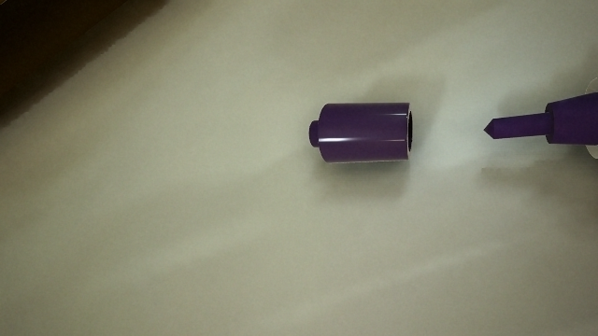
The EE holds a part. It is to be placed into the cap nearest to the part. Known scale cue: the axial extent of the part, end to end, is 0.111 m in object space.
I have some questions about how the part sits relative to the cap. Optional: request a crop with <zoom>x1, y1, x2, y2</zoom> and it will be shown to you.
<zoom>288, 0, 598, 310</zoom>
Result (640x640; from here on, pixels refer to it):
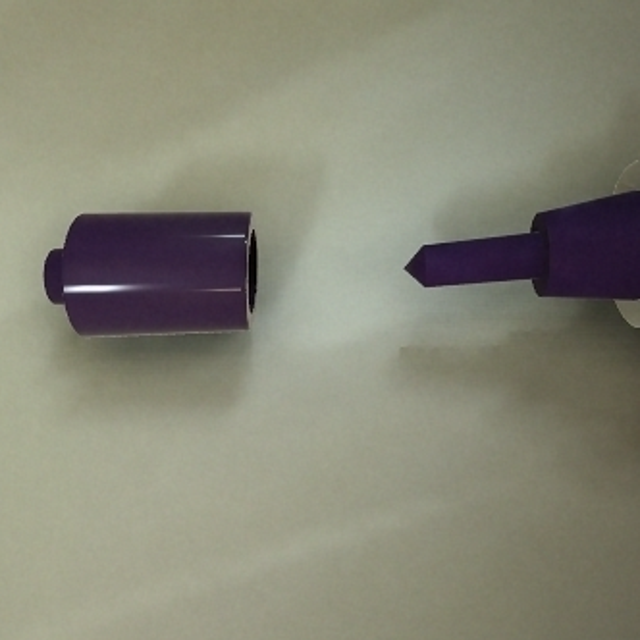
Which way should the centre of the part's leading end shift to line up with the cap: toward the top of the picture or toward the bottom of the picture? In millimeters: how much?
0.1 mm up
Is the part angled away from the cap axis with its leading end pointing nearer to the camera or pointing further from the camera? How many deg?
4° further
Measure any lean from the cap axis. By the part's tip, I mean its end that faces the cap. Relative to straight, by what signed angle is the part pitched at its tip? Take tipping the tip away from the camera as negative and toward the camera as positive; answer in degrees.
-4°
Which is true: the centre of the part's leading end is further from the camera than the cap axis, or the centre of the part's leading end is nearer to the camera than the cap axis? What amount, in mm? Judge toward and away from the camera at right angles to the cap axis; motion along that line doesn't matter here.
Can't tell exactly from this view: probably between 8.0 mm nearer and 3.0 mm further. I'd look again from closer, or from another side.
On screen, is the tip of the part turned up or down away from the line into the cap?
down
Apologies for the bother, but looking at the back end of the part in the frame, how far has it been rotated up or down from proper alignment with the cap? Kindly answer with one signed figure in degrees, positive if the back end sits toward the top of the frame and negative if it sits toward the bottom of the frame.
+5°
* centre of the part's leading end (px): (403, 268)
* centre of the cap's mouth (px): (252, 271)
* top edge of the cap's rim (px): (253, 228)
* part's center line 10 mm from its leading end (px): (514, 257)
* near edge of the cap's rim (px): (248, 271)
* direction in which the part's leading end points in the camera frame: [-0.84, 0.04, 0.54]
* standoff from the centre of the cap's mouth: 16.7 mm
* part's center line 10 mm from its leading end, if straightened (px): (512, 265)
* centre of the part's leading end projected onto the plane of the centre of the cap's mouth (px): (252, 272)
